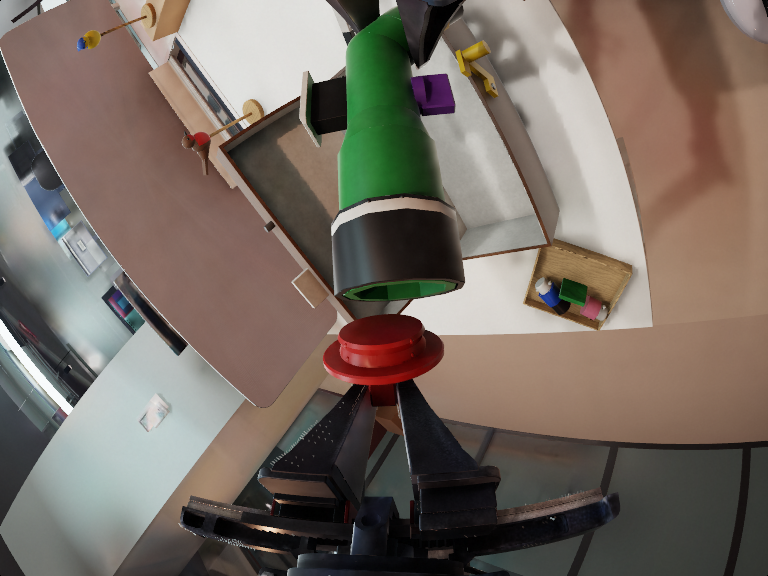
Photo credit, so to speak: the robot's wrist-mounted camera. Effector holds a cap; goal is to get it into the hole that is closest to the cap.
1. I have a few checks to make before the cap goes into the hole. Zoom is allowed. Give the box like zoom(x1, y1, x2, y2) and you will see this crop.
zoom(300, 210, 540, 450)
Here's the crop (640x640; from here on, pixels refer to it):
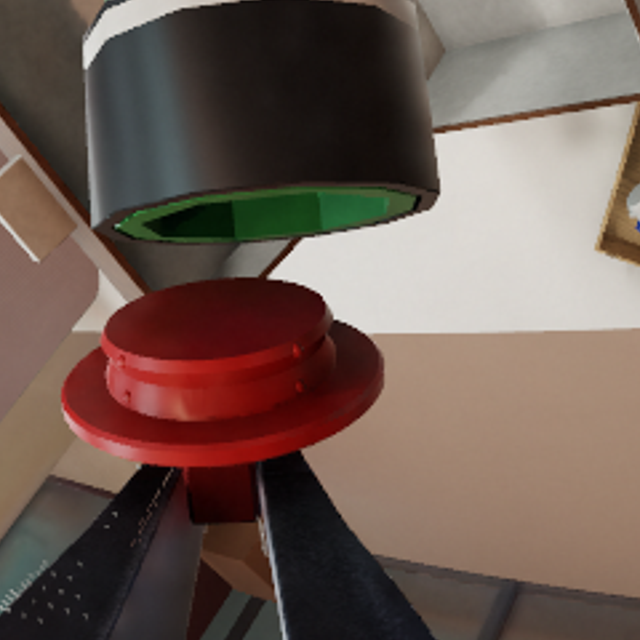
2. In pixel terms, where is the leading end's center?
[214, 314]
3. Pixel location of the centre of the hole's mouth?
[267, 219]
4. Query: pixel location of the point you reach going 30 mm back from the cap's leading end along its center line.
[232, 462]
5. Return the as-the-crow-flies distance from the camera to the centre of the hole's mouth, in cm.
15.6 cm
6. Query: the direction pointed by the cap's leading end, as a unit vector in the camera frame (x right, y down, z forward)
[-0.11, -0.96, -0.24]
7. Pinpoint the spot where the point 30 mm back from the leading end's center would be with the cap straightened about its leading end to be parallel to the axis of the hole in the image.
[228, 484]
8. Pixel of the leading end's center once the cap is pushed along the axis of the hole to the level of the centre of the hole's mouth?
[207, 224]
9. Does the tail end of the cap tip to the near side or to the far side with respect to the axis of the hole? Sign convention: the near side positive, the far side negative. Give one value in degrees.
-24.0
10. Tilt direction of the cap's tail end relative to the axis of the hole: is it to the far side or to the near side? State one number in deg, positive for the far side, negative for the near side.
24.0
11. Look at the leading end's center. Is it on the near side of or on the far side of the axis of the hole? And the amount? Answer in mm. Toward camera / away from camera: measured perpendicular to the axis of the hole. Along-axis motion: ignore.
Can't tell exactly from this view: somewhere between 10.0 mm to the near side and 3.0 mm to the far side. I'd look again from closer, or from another side.
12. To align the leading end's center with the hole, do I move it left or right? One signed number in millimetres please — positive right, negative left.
10.6
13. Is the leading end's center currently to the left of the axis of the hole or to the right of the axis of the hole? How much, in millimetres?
Left, 10.6 mm
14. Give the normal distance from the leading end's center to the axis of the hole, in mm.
10.6 mm
